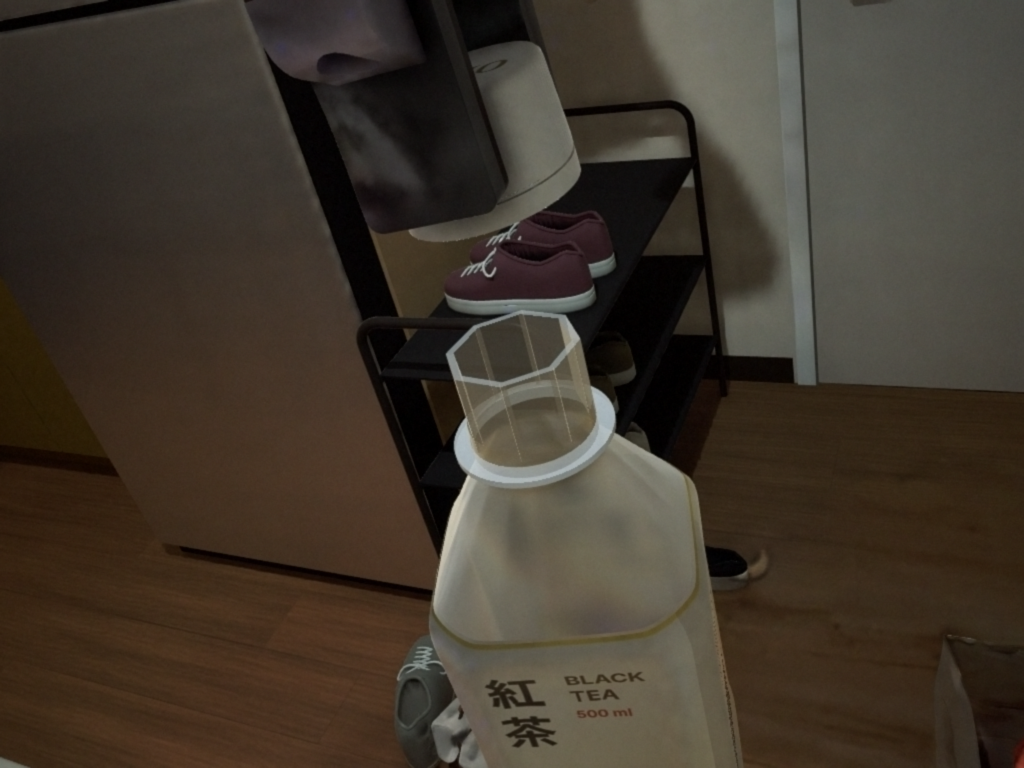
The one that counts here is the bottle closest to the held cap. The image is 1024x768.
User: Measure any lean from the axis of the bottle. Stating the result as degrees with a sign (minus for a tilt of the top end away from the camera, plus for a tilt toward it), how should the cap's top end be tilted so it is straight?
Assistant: +2.1°
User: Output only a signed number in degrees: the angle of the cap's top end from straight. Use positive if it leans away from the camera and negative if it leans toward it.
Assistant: 2.1
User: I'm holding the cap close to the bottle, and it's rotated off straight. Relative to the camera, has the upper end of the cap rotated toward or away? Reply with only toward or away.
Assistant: away
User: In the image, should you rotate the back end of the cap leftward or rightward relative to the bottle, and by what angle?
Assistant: Rightward, 5.2°
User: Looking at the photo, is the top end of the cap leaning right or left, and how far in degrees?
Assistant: Left, 5.2°
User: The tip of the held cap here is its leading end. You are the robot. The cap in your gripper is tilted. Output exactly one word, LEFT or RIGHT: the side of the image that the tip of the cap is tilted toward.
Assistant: RIGHT
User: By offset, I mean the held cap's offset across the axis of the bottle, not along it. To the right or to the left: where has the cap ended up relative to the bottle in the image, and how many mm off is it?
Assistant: To the right, 4 mm
